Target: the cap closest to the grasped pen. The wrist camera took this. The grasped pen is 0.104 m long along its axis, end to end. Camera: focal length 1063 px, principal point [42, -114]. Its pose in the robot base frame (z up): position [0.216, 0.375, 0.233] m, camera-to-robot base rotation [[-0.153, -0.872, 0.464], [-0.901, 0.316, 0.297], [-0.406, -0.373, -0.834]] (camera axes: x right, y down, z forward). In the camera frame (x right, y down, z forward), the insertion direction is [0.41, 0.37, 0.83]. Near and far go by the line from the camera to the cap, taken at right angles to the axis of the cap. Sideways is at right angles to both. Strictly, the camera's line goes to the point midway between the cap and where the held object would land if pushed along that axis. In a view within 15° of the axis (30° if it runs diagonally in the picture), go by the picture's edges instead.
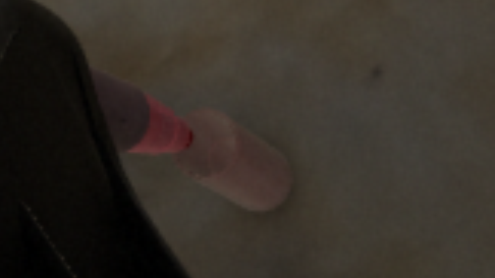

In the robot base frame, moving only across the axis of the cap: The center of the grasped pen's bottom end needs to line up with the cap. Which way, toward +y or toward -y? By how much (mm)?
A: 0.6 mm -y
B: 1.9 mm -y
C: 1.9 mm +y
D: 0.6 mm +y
B
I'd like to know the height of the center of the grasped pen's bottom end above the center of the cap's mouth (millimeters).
3.7 mm
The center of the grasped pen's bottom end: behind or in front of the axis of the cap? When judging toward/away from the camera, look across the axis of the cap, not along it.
behind
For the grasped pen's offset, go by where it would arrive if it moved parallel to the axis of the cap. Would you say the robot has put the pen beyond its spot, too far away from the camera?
Yes
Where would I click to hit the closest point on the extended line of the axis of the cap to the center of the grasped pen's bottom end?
[198, 140]
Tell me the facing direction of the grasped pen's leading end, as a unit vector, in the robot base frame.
[0.02, -0.12, -0.99]
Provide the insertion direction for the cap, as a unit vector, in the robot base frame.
[0.00, 0.00, -1.00]
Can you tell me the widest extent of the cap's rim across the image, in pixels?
63 px
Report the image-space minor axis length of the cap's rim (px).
60 px
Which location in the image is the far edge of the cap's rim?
[178, 128]
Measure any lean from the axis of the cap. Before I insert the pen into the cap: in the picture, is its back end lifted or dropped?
Dropped
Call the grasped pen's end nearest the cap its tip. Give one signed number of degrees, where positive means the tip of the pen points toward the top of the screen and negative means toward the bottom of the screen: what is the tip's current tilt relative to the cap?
6
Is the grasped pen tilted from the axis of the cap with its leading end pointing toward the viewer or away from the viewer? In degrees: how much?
toward, 4°
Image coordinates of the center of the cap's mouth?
[204, 144]
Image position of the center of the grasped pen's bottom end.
[187, 138]
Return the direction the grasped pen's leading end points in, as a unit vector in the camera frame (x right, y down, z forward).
[0.51, 0.32, 0.80]
